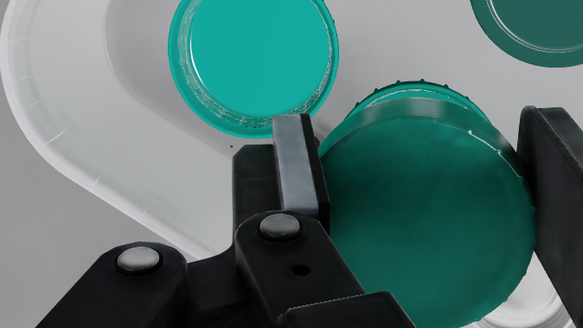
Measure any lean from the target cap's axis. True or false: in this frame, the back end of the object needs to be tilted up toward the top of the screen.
True

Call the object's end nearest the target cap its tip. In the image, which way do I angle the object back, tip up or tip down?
Tip down

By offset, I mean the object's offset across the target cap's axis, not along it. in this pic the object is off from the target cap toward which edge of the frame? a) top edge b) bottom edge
a
